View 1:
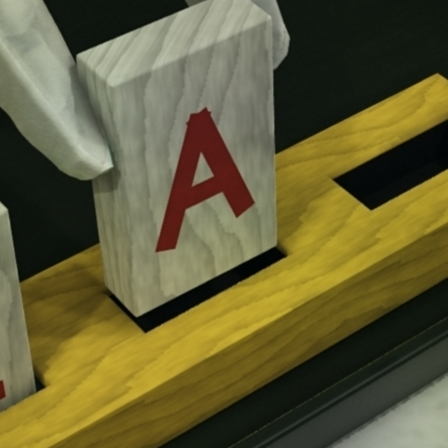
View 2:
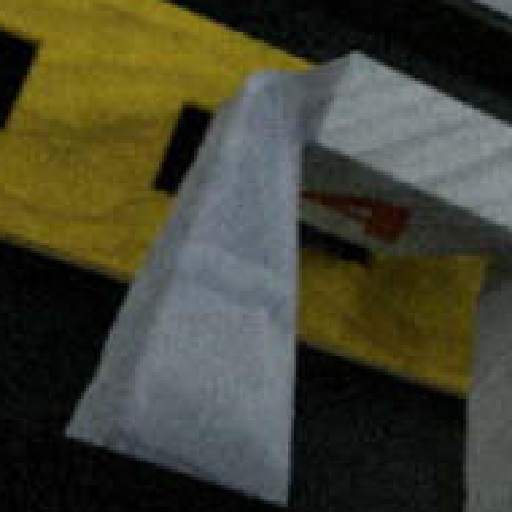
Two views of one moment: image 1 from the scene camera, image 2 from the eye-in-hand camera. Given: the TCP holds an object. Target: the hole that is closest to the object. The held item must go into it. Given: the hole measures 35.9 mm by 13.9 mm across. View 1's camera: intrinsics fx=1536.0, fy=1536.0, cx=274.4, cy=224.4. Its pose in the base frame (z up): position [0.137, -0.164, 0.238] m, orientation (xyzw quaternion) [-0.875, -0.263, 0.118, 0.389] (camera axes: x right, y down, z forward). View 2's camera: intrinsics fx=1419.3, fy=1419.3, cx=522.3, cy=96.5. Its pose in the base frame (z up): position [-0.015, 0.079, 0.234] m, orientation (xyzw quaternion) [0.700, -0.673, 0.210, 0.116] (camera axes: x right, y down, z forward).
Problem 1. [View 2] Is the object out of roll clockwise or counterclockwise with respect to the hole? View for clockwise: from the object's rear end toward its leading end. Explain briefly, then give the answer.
Across its leading end, its midline runs from [291, 217] to [320, 144]
Matched to the hole, that would run from [292, 218] to [319, 144]
So it's rolled about 2° clockwise
So: clockwise
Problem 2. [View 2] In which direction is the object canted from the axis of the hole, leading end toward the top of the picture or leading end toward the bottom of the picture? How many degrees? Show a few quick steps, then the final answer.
Leading end at [305, 180]
50 mm back along its center line: [440, 158]
If it were straight, that would be at [436, 152]
The difference has a component of 6.4 px toward the bottom of the picture
At about 8.3 px/mm, that's 6.4 / 8.3 = 0.8 mm
Its rear end leans asin(0.8 / 50) = 1° that way, so its leading end points toward the top of the picture
So: up, 1°
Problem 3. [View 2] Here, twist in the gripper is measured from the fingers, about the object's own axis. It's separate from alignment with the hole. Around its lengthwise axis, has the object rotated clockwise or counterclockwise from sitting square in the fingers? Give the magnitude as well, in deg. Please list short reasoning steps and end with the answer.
Across its leading end, its midline runs from [291, 217] to [320, 144]
Square in the fingers, that would run from [291, 217] to [319, 144]
So it's rolled about 0°
So: 0°
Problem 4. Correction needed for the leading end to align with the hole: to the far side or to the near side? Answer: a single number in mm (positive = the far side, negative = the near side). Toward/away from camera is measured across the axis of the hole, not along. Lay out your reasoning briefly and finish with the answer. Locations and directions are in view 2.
View 2: leading end at [305, 180], hole at [279, 186]
View 1: leading end at [192, 266], hole at [198, 272]
Let g be the gap along the axis, d the offset away from view 2's camera, and s the offset downward in view 2
s ≈ 0.0 mm
In view 2 it looks 4.1 mm out along the axis: 0.3 g + 0.95 d = 4.1
In view 1 it looks 1.3 mm out along the axis: 0.72 g - 0.63 d + 0.28 s = 1.3
Solving: g = 4.4 mm, d = 2.9 mm
So: -2.9
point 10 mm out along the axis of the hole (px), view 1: [196, 235]
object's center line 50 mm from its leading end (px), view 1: [177, 61]
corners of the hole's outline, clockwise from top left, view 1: [103, 291], [248, 216], [290, 253], [144, 332]
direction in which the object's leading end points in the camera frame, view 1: [0.02, 0.74, 0.67]
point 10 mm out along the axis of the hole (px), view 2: [299, 182]
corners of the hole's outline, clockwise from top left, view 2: [184, 99], [397, 184], [369, 269], [150, 188]
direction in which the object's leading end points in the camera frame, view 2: [-0.46, 0.11, 0.88]
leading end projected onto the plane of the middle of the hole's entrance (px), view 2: [297, 182]
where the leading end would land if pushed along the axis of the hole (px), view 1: [193, 281]
